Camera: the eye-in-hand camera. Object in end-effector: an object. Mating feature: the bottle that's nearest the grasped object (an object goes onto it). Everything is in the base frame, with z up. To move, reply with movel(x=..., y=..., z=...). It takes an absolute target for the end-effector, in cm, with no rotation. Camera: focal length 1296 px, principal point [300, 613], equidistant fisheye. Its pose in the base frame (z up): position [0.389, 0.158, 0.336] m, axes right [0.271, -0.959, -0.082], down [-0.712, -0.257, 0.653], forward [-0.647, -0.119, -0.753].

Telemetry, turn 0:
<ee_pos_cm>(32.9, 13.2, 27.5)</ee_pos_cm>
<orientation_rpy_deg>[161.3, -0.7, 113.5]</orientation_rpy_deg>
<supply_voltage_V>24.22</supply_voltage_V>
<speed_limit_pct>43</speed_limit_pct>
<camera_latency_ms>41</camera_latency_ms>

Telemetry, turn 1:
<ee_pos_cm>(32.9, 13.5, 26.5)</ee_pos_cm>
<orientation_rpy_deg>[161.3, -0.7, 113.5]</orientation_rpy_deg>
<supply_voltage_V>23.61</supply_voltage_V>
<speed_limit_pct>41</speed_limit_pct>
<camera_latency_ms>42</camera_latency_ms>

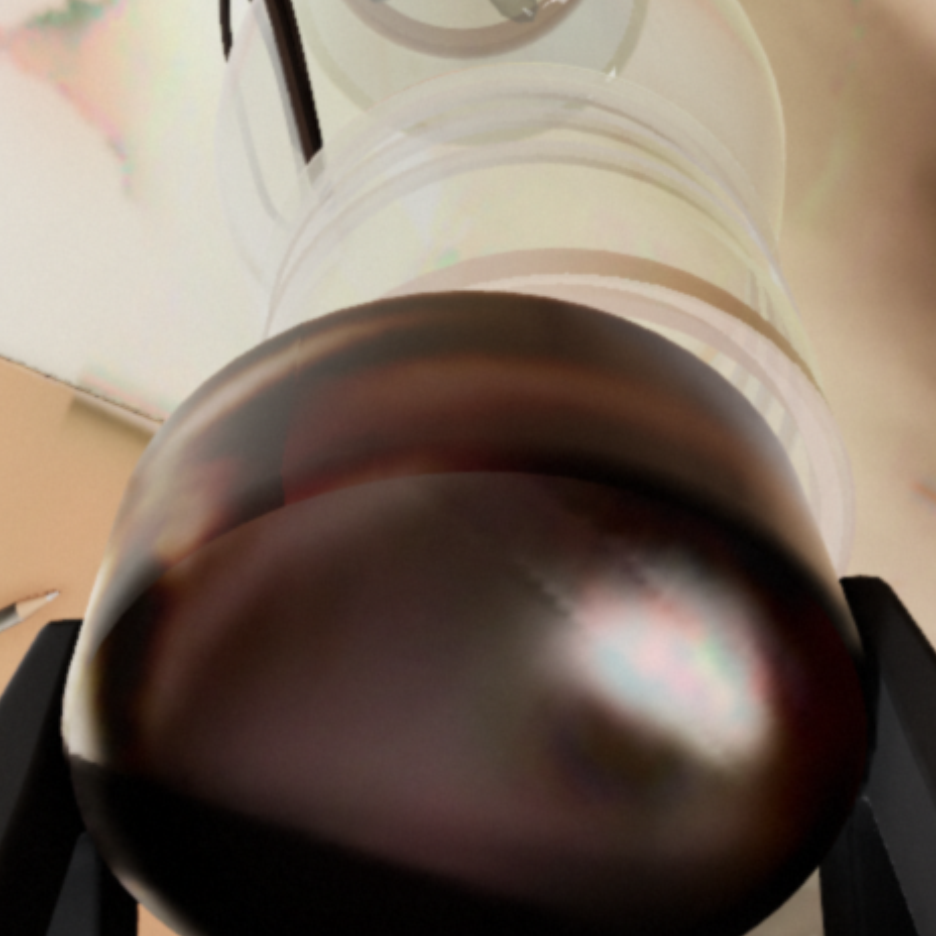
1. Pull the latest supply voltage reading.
23.61 V
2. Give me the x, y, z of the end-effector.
(32.9, 13.5, 26.5)
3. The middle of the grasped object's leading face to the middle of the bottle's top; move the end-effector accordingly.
movel(x=33.5, y=13.0, z=26.5)
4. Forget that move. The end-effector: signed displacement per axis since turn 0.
(0.0, 0.3, -1.0)
